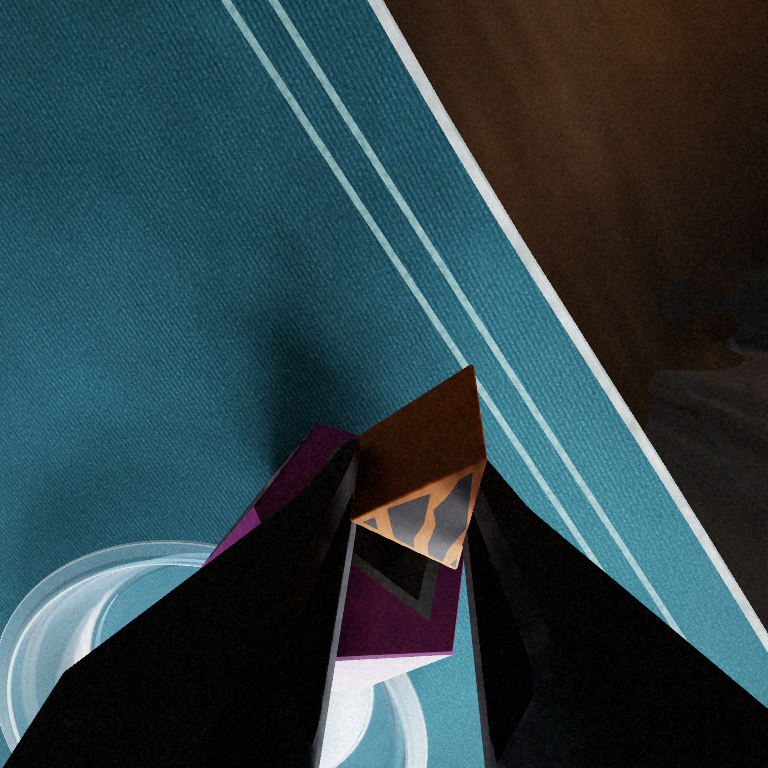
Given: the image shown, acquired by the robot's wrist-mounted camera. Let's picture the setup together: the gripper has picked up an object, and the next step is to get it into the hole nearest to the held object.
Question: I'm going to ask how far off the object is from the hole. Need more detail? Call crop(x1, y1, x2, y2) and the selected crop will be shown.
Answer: crop(270, 320, 670, 720)
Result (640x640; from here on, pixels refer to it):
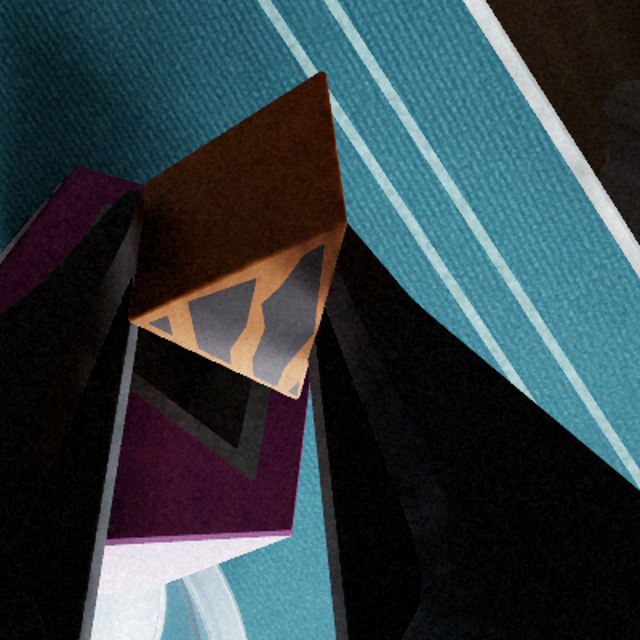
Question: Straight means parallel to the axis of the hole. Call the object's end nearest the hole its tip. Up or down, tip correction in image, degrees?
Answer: Down 10°
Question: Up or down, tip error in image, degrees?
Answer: Up 10°
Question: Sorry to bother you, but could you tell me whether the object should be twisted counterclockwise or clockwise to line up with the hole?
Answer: Clockwise
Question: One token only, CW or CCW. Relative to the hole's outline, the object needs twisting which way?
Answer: CW
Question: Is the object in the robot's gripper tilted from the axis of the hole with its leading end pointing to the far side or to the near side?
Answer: near side
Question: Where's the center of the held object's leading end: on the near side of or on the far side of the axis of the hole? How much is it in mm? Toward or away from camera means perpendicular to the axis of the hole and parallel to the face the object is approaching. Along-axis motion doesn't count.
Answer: near side, 4.1 mm
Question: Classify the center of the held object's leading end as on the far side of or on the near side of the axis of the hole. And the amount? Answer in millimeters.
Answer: near side, 4.1 mm
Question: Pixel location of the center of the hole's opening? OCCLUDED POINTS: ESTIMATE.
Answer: (173,328)
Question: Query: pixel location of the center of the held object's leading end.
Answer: (219,290)
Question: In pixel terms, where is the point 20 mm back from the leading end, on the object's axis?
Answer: (304,253)
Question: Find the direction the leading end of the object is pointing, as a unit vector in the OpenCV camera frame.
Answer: [-0.69, 0.48, 0.55]
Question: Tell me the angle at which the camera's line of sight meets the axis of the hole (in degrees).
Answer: 44°
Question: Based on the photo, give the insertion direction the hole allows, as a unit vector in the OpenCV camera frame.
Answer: [-0.57, 0.62, 0.53]
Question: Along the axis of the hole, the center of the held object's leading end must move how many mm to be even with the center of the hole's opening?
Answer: 19.9 mm
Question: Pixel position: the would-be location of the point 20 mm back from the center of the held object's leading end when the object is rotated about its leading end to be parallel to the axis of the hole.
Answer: (290,236)
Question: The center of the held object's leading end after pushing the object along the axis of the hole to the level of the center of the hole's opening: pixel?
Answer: (160,335)
